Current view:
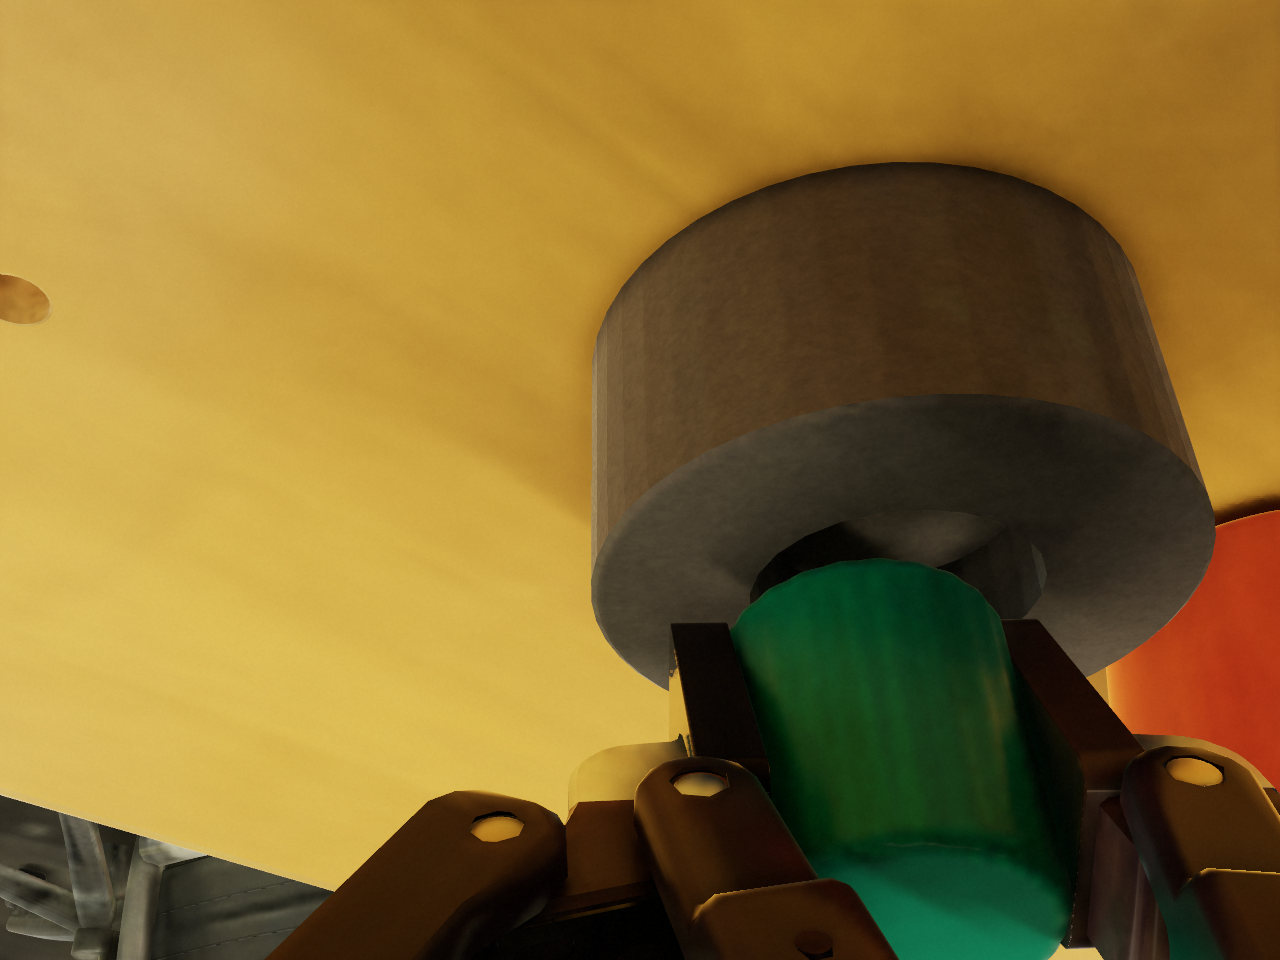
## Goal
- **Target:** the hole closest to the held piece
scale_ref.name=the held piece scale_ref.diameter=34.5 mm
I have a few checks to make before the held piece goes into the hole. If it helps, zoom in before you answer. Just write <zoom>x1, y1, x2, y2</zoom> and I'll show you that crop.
<zoom>450, 210, 1200, 960</zoom>
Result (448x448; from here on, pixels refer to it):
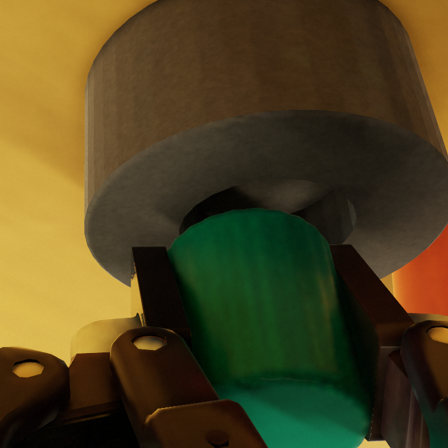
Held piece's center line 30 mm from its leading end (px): [267, 392]
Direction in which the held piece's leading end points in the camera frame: [-0.01, -0.65, 0.76]
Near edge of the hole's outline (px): [260, 180]
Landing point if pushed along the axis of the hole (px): [239, 224]
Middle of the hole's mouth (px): [266, 229]
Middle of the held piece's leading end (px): [244, 265]
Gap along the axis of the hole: 0.010 m

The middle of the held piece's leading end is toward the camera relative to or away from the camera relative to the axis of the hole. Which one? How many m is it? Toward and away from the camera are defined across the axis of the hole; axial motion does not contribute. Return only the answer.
Toward, 0.003 m

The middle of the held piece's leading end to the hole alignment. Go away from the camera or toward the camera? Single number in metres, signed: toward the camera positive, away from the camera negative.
-0.003

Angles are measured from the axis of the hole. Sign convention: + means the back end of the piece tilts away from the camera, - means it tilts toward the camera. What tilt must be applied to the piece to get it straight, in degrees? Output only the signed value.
+13

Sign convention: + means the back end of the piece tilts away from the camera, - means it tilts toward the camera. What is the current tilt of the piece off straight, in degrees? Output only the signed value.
-13

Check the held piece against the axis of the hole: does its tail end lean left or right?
Right

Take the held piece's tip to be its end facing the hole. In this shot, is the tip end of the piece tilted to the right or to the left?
It's tilted to the left.
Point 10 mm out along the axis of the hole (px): [272, 271]
